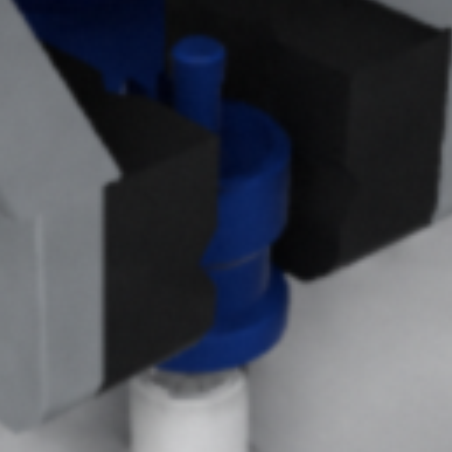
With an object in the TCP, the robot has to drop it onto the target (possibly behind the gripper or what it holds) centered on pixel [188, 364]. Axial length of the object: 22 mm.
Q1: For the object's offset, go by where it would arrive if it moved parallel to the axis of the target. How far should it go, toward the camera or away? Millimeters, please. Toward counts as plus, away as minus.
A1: +3 mm
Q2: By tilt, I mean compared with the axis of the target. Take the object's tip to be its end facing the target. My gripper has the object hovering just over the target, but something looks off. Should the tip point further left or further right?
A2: Further right.
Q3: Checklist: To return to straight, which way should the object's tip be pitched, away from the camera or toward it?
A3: The tip should be pitched 3° away from the camera.
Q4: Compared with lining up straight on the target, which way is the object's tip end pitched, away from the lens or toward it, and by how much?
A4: Toward the lens, 3°
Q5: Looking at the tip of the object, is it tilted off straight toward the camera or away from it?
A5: Toward
